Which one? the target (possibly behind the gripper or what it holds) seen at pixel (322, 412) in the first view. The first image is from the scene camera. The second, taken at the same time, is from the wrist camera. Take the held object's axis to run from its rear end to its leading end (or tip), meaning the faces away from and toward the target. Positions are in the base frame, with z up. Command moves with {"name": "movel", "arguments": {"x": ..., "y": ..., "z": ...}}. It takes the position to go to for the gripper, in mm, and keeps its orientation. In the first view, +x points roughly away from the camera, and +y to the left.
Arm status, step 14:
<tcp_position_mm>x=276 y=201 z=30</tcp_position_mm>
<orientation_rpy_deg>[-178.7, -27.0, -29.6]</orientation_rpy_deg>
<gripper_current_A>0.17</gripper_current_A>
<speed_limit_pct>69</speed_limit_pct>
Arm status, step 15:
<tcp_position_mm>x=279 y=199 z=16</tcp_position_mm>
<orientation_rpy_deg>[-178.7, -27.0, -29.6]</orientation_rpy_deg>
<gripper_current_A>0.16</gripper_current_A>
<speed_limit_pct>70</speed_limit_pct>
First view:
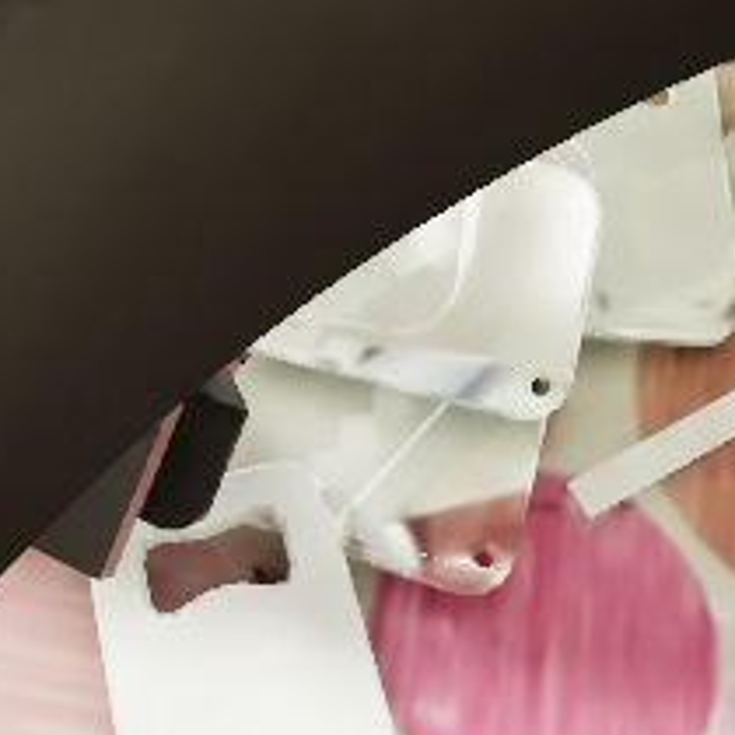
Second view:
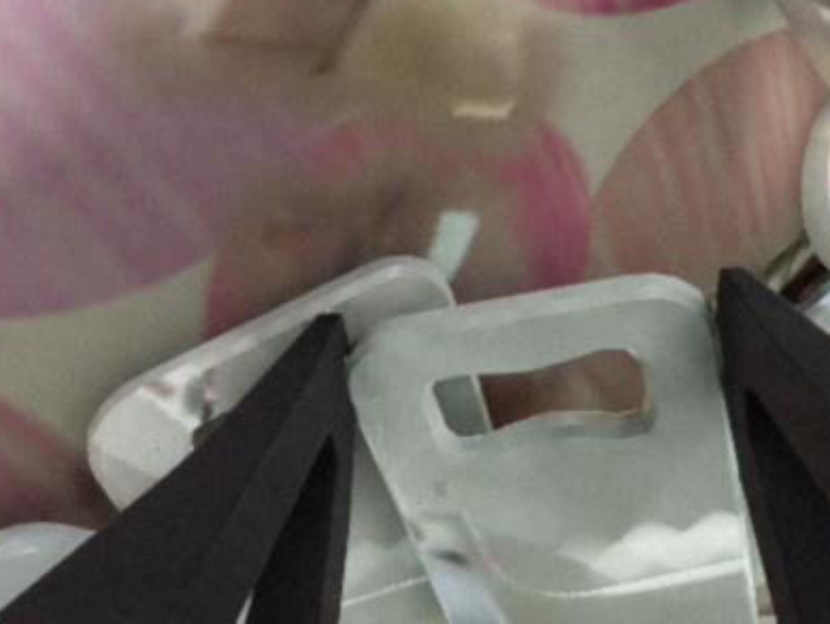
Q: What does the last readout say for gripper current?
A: 0.16 A
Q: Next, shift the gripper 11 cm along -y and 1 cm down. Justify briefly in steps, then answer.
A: Now at x=279 y=199 z=16
Move by x=0 y=-110 z=-10
x: 279 + 0 = 279
y: 199 - 110 = 89
z: 16 - 10 = 6
Answer: {"name": "movel", "arguments": {"x": 279, "y": 89, "z": 6}}
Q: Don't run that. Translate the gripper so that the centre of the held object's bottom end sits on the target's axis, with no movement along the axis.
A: {"name": "movel", "arguments": {"x": 253, "y": 212, "z": 16}}
